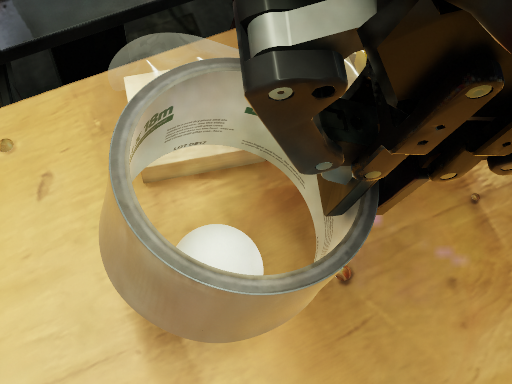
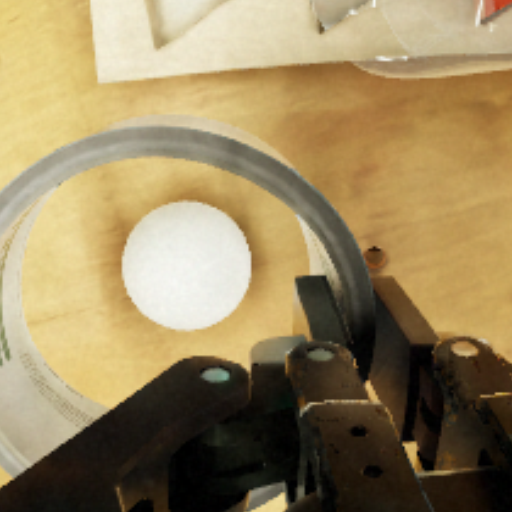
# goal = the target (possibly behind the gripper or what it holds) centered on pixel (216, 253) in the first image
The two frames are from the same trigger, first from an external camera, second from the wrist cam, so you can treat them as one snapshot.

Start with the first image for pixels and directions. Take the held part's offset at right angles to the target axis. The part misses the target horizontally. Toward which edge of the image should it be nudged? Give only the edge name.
left

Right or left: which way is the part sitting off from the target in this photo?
right

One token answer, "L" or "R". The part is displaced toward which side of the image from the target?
R

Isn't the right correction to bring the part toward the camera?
Yes

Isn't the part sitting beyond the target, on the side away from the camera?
Yes

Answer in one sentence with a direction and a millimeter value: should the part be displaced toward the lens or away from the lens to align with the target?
It should be displaced 4.6 mm toward the lens.

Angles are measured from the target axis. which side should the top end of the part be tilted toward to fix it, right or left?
left

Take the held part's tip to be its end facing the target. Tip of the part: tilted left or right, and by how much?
Left by 12°

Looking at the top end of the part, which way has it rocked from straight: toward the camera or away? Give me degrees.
Away from the camera, 3°
